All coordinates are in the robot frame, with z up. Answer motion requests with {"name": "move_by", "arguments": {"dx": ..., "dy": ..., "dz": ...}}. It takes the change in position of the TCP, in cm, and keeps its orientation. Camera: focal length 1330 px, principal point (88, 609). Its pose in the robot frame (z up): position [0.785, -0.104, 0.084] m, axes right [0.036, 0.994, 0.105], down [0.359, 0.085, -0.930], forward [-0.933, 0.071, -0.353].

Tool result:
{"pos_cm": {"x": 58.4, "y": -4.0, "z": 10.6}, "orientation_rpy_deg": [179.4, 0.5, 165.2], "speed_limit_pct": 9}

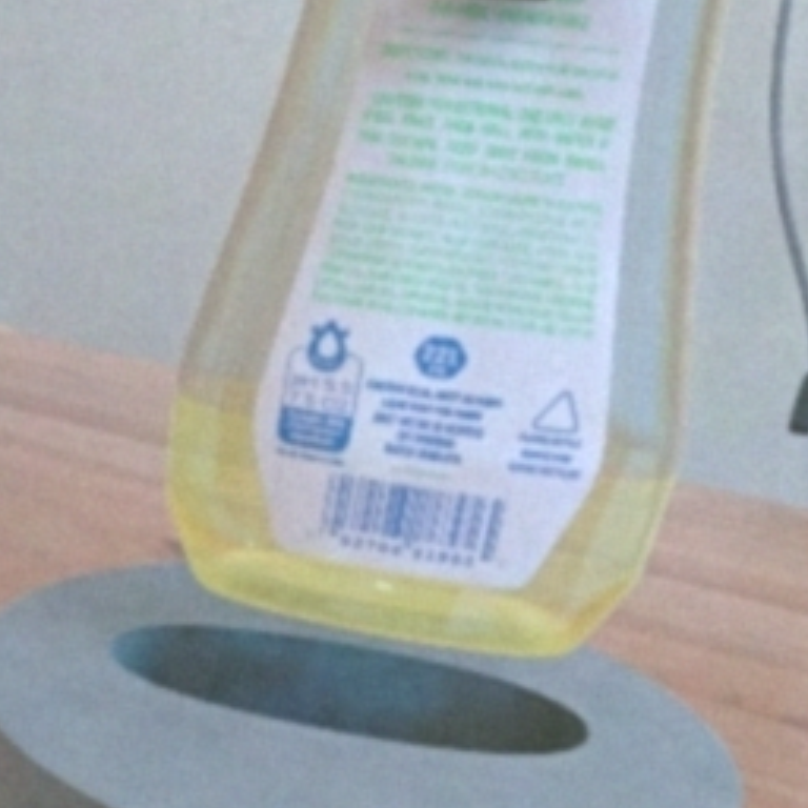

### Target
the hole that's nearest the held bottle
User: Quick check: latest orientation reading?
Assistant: [179.4, 0.5, 165.2]
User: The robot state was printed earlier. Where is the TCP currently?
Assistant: {"x": 58.4, "y": -4.0, "z": 10.6}
